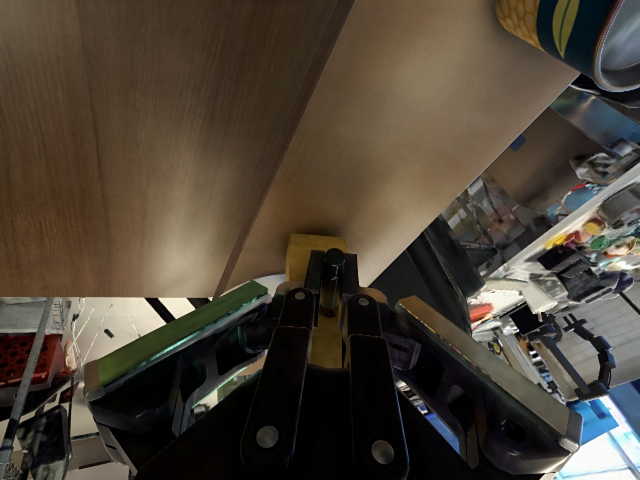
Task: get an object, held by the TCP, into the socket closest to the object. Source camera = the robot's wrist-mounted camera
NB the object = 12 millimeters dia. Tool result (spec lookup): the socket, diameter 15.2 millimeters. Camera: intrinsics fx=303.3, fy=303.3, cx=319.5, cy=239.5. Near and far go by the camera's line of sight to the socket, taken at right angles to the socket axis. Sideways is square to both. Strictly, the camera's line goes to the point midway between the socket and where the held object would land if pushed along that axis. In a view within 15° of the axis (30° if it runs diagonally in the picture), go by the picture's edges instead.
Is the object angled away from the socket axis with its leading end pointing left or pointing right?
Right
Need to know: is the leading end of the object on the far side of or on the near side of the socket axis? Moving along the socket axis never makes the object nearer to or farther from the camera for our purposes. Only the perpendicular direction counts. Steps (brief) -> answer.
Leading end at (329, 299), socket at (328, 306)
Gap along the axis ≈ 2.6 mm
Pushed straight in, it lands at (328, 302)
Its miss has a component of 3.8 px to the far side
Scale that way ≈ 1.44 px/mm
Offset = 3.8 / 1.44 = 2.6 mm
Answer: Far side
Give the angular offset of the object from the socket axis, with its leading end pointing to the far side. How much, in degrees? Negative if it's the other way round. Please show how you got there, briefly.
Leading end at (329, 299)
50 mm back along its center line: (334, 260)
If it were straight, that would be at (350, 248)
The difference has a component of 15.7 px to the near side
At about 1.61 px/mm, that's 15.7 / 1.61 = 9.8 mm
Its back end leans asin(9.8 / 50) = 11° that way, so its leading end points to the far side
Answer: +11
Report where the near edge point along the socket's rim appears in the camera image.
(324, 316)
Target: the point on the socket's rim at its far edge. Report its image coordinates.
(332, 296)
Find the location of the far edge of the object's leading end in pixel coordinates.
(332, 291)
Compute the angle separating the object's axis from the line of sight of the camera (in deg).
21
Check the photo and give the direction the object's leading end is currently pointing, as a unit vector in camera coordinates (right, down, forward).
[-0.02, 0.53, 0.85]
